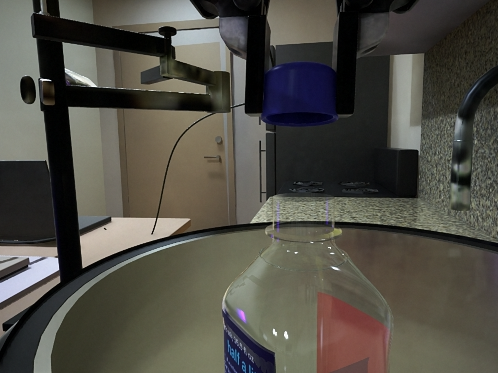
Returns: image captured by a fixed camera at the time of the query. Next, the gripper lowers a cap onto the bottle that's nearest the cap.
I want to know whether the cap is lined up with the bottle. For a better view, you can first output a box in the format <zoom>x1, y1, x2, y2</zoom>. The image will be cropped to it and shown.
<zoom>170, 10, 390, 230</zoom>
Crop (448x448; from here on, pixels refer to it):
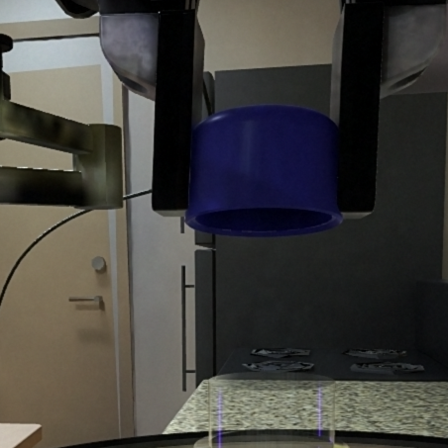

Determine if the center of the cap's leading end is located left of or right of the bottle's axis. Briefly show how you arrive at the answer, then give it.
Leading end at (262, 224), bottle at (271, 380)
Gap along the axis ≈ 31.5 mm
Pushed straight on, it lands at (262, 378)
Its miss has a component of 8.7 px left
Scale that way ≈ 4.94 px/mm
Offset = 8.7 / 4.94 = 1.8 mm
Final answer: left

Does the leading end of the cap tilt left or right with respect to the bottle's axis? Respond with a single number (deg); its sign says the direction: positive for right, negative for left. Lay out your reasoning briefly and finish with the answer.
Leading end at (262, 224)
20 mm back along its center line: (264, 124)
If it were straight, that would be at (262, 121)
The difference has a component of 1.2 px right
At about 5.07 px/mm, that's 1.2 / 5.07 = 0.2 mm
Its back end leans asin(0.2 / 20) = 1° that way, so its leading end points left
Final answer: -1

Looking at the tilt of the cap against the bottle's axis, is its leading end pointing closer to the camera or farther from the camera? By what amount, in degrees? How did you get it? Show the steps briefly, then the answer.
If it were straight, the cap would be seen about 93° from end-on
It's seen about 101° from end-on
Its back end leans 101 - 93 = 8° farther from the camera, so its leading end points closer to the camera
Final answer: 8° closer

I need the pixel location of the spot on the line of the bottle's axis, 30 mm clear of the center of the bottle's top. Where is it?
(271, 230)

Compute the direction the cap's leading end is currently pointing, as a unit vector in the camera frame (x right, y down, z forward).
[-0.02, 1.00, -0.01]

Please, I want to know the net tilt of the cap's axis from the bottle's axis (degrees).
8
